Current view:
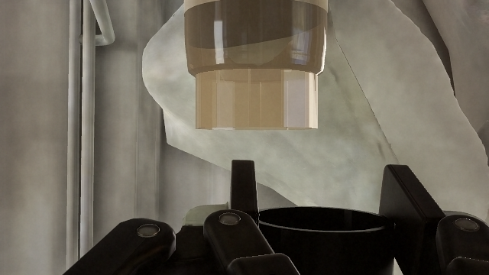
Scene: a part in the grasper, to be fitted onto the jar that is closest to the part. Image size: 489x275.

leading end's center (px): [320, 217]
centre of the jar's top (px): [255, 129]
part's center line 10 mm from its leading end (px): [319, 250]
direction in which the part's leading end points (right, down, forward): [0.02, -1.00, -0.03]
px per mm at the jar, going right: 3.2
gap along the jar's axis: 27 mm
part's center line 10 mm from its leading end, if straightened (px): [319, 250]
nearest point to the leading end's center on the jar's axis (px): [254, 214]
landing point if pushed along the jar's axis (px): [321, 129]
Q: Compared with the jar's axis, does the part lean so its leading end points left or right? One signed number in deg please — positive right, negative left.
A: +1
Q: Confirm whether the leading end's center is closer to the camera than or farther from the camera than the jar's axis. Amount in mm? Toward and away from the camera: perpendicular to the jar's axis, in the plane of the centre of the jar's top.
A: Hard to tell from this view: somewhere between 15 mm closer and 6 mm farther. A closer look or another angle would help.
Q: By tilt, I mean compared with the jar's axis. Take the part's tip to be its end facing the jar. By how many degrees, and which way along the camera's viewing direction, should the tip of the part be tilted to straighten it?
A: 2° away from the camera
